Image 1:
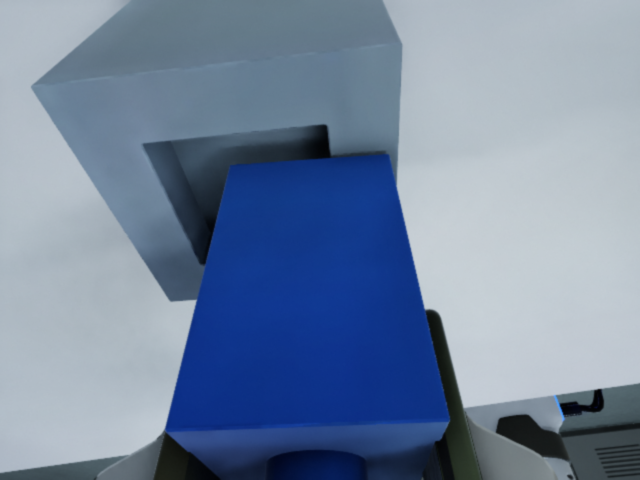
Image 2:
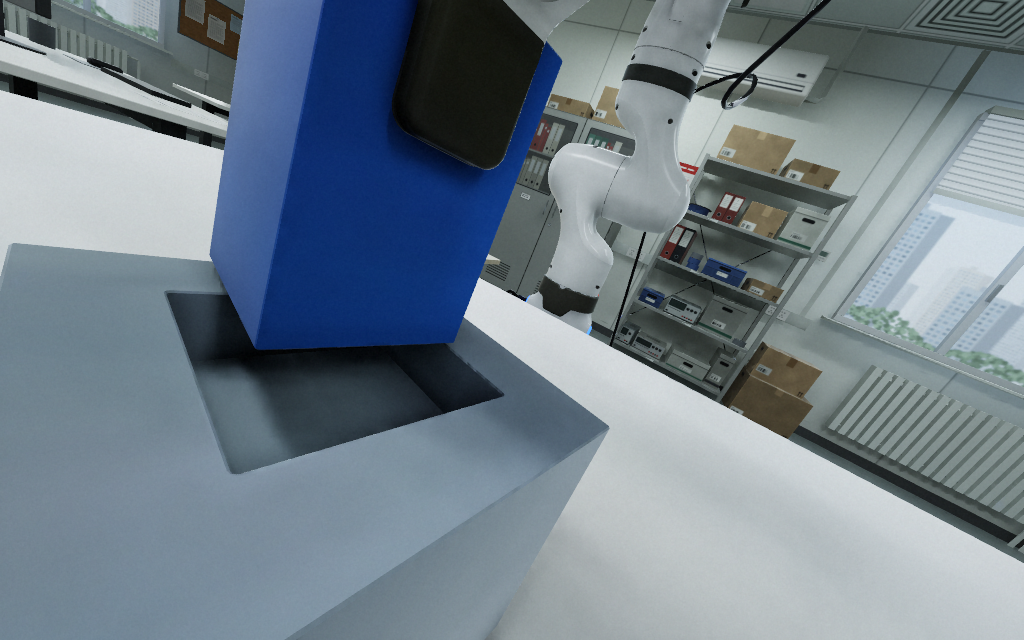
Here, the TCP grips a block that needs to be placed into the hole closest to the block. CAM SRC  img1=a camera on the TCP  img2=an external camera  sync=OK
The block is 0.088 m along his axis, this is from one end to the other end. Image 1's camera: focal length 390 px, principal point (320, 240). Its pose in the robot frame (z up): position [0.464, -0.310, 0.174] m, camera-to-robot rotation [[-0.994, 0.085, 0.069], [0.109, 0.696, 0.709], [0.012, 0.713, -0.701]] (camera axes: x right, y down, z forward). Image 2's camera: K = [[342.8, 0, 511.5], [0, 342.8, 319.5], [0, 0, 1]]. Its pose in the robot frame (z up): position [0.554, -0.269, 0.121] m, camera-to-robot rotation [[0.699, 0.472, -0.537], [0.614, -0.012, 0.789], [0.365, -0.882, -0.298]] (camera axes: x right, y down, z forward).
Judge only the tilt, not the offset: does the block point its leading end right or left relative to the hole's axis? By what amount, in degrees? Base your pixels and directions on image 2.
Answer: 1 degree left

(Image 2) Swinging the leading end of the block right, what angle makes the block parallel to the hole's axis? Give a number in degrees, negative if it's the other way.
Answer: +1

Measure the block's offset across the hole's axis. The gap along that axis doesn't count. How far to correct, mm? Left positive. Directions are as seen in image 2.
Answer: -4.7 mm

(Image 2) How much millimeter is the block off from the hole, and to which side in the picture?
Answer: 4.7 mm to the left

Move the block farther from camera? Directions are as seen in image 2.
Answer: No

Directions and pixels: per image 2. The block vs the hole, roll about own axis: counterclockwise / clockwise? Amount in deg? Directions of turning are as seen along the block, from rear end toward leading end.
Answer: 2 degrees clockwise

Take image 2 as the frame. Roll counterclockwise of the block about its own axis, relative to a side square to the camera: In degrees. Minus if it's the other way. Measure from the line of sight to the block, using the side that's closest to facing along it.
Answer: +26

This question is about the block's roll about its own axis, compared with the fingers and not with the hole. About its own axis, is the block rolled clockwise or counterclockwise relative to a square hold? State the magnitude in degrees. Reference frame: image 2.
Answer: 1 degree clockwise

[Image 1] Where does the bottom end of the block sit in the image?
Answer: (315, 217)

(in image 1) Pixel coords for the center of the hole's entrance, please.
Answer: (254, 206)

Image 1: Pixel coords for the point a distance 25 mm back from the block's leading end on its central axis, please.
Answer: (315, 280)

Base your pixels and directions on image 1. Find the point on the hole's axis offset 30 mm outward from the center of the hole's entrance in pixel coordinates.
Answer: (242, 281)

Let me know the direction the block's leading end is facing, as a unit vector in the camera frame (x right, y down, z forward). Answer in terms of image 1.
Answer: [-0.01, -0.73, 0.68]

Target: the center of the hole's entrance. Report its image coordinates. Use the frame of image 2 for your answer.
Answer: (349, 347)

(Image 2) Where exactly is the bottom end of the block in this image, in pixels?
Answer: (338, 301)

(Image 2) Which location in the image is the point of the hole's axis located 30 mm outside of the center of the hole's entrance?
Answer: (384, 212)

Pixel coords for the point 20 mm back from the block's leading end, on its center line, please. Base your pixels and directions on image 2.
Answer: (358, 227)

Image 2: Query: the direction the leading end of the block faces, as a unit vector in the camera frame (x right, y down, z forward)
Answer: [-0.38, 0.88, 0.28]

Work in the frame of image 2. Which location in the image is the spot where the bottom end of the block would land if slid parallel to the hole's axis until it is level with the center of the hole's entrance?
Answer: (336, 308)

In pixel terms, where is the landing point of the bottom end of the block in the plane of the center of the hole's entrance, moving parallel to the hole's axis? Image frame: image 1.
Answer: (315, 213)

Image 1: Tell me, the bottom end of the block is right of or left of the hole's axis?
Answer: right

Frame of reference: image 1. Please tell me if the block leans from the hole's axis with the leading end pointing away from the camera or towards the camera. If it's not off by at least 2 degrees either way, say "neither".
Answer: neither
